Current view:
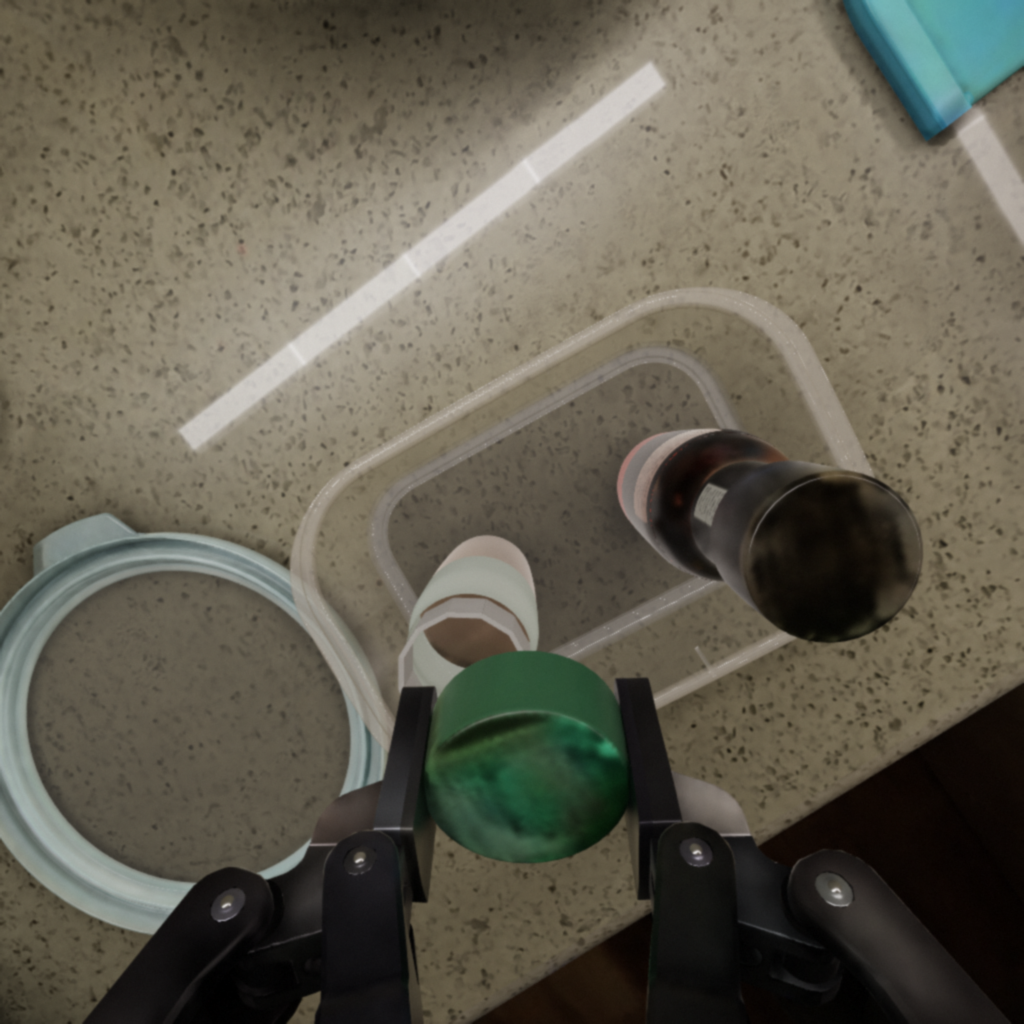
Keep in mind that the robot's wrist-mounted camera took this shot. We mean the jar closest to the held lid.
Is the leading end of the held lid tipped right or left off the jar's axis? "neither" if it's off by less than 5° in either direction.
neither

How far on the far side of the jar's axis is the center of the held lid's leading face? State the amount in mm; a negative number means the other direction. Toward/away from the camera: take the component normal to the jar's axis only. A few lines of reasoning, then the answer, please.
Leading end at [526, 727], jar at [463, 676]
Gap along the axis ≈ 33.1 mm
Pushed straight on, it lands at [527, 669]
Its miss has a component of 15.9 px towards the camera
Scale that way ≈ 3.56 px/mm
Offset = 15.9 / 3.56 = 4.5 mm
Answer: -4.5

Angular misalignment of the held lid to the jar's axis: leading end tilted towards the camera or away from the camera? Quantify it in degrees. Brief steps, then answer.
If it were straight, the held lid would be seen about 26° from end-on
It's seen about 44° from end-on
Its rear end leans 44 - 26 = 18° away from the camera, so its leading end points towards the camera
Answer: 18° towards
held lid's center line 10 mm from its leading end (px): [526, 763]
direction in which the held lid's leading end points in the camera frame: [0.02, -0.44, 0.90]
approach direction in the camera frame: [0.03, -0.14, 0.99]
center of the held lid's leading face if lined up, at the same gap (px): [447, 735]
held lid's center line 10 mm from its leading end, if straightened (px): [526, 750]
